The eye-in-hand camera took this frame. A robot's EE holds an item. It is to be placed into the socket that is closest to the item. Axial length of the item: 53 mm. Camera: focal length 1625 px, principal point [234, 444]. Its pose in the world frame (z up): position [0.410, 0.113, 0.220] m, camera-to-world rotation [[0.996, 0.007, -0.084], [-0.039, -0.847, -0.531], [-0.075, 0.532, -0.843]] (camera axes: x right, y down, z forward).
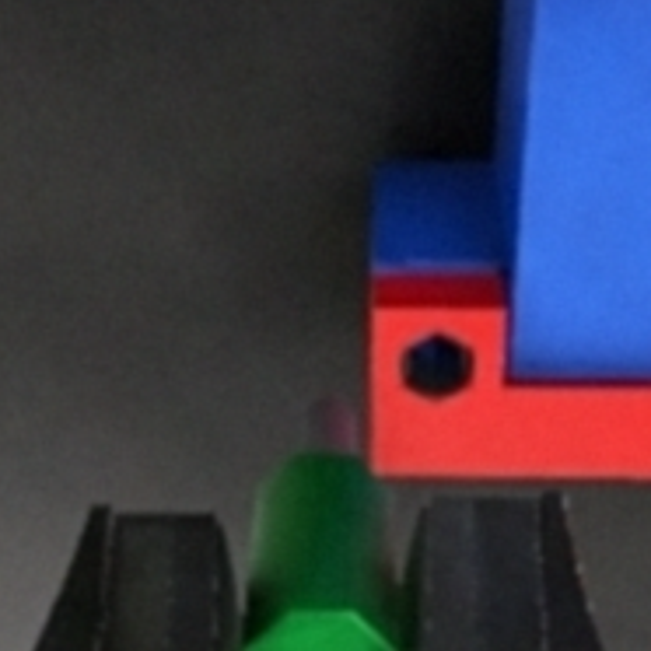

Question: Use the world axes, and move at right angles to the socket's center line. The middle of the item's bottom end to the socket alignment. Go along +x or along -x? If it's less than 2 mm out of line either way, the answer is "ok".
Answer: +x
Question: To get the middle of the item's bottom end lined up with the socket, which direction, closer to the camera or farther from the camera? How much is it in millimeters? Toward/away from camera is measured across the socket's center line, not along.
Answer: farther, 1.9 mm
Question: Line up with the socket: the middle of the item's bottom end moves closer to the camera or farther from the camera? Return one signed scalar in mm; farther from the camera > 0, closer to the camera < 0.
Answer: 1.9
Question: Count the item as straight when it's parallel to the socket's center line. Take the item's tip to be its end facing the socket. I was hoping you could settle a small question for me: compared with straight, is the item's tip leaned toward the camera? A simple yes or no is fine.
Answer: No
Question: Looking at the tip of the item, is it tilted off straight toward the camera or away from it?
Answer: Away
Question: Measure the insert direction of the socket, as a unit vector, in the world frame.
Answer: [0.00, 0.00, -1.00]
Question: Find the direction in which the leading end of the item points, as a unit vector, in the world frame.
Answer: [-0.01, -0.07, -1.00]
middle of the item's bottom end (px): [329, 403]
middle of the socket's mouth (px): [437, 366]
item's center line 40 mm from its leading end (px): [322, 593]
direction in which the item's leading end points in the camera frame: [0.07, -0.48, 0.88]
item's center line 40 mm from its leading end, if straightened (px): [318, 616]
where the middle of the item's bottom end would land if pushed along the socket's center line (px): [331, 354]
